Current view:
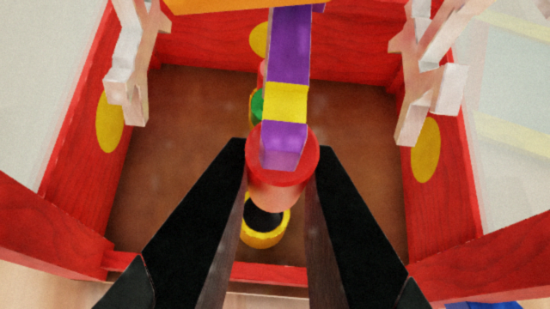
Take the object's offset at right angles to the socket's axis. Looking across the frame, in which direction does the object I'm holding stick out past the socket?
To the right.
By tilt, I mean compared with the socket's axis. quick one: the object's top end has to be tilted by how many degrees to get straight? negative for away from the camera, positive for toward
-8°
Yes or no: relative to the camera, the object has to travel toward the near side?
No
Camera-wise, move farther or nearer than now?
Farther
